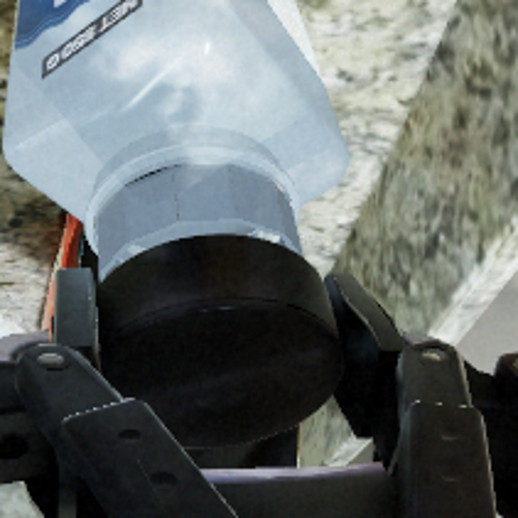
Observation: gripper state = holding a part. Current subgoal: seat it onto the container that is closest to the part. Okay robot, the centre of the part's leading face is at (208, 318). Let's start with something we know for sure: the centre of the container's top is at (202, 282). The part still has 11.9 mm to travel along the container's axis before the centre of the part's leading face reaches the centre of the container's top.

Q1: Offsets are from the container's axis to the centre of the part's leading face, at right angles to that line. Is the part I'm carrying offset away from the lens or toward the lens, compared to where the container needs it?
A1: It's offset toward the lens.
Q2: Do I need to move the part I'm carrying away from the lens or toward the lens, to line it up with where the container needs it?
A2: I need to move it away from the lens.
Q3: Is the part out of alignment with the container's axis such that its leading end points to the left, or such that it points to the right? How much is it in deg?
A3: Right, 0.4°
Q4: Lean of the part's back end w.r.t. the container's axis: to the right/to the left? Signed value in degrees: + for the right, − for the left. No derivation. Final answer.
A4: -0.4
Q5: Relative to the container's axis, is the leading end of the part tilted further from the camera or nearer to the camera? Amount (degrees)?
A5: Further, 7.2°
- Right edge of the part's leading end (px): (330, 302)
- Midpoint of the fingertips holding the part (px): (203, 303)
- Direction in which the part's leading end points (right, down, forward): [0.02, -0.71, 0.70]
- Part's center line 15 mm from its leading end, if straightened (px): (215, 378)
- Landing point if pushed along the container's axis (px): (203, 273)
